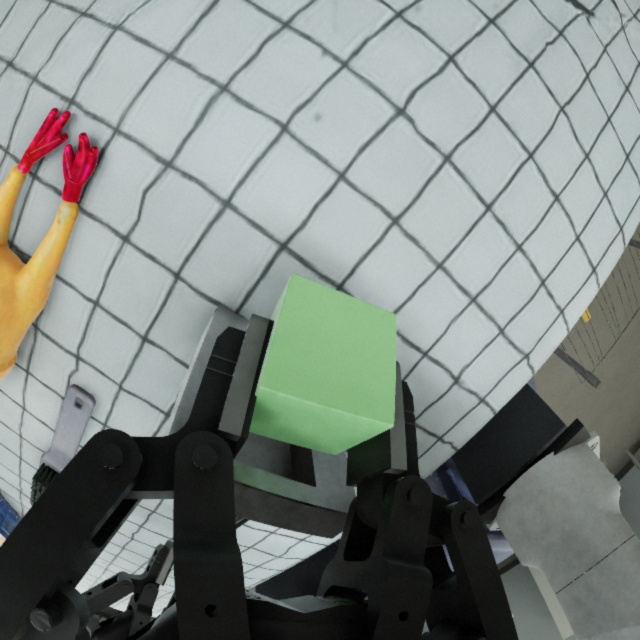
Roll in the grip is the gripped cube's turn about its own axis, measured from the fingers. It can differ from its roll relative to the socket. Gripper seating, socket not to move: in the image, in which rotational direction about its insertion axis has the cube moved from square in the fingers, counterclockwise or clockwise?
Clockwise
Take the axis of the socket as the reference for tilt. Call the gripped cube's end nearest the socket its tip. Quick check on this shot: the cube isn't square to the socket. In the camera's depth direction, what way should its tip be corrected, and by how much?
Toward the camera, 32°
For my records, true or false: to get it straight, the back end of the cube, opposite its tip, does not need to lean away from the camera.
False
